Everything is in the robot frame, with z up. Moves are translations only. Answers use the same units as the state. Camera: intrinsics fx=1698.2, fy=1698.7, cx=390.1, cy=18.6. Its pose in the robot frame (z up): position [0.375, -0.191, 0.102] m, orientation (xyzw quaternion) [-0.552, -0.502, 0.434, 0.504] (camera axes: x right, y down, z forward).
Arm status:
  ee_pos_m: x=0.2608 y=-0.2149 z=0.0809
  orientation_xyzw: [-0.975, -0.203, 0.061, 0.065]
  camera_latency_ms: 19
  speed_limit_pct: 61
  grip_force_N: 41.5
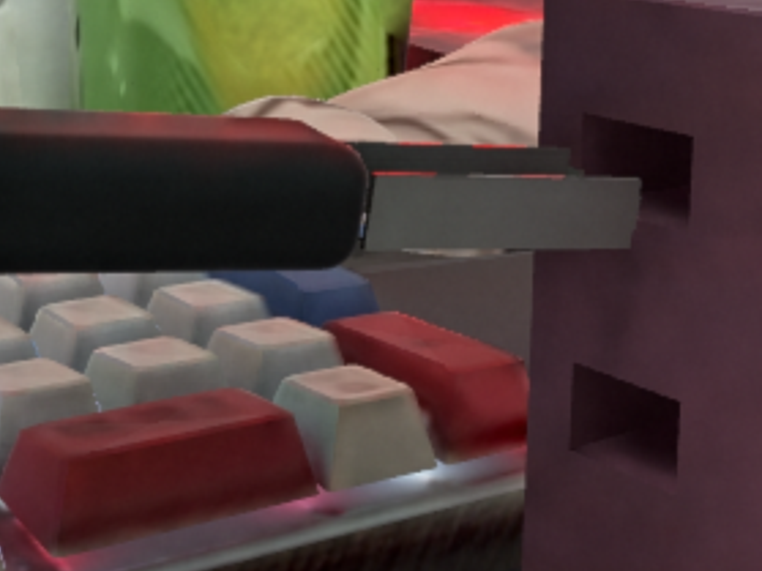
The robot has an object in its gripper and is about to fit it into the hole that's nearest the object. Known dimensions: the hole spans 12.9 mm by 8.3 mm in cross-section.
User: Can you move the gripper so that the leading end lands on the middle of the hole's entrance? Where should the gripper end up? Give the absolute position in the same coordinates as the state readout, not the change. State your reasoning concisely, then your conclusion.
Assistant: Now at x=0.2608 y=-0.2149 z=0.0809
Move by x=0.0002 y=0.0027 z=0.0023
x: 0.2608 + 0.0002 = 0.2610
y: -0.2149 + 0.0027 = -0.2122
z: 0.0809 + 0.0023 = 0.0832
Answer: x=0.2610 y=-0.2122 z=0.0832

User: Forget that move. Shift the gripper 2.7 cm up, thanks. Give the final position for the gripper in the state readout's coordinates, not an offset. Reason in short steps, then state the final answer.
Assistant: Now at x=0.2608 y=-0.2149 z=0.0809
Move by x=0.0000 y=0.0000 z=0.0270
x: 0.2608 + 0.0000 = 0.2608
y: -0.2149 + 0.0000 = -0.2149
z: 0.0809 + 0.0270 = 0.1079
Answer: x=0.2608 y=-0.2149 z=0.1079
